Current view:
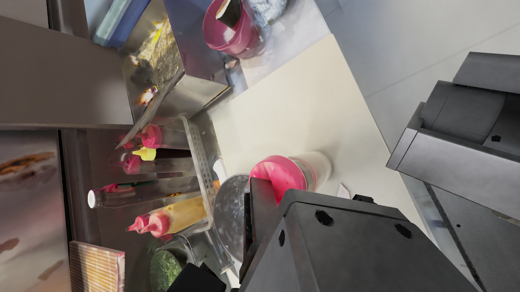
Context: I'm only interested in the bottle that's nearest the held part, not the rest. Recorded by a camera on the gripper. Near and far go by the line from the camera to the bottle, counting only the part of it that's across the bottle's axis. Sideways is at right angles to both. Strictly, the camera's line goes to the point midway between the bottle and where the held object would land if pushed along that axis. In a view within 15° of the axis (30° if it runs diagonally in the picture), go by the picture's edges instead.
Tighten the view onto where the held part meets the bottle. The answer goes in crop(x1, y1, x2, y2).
crop(230, 140, 330, 240)
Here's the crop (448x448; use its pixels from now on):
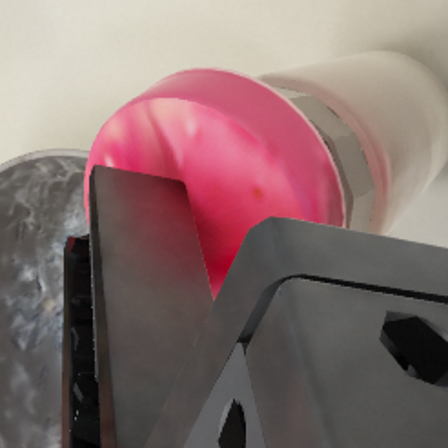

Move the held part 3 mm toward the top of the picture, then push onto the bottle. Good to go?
Not yet. That move goes the wrong way. Swing the held part's rear end 10 degrees toward the top of the picture and 9 degrees nearer to the camera, pivoting on its leading end. Move the held part 3 mm toward the bottom of the picture. Then slide it straight on.

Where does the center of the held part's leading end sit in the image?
(223, 190)

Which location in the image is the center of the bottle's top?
(244, 198)

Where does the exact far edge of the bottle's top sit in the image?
(156, 229)

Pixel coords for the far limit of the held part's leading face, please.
(134, 220)

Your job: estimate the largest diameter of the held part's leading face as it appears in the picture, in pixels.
263 px

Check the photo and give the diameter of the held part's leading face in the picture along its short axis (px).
203 px

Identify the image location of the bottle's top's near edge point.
(344, 163)

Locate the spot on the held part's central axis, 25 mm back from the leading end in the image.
(165, 231)

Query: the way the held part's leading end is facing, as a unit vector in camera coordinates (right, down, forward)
[0.58, -0.20, 0.79]

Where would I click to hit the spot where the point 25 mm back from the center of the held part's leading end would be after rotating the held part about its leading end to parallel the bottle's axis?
(172, 208)

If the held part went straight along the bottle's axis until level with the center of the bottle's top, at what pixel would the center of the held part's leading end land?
(240, 185)
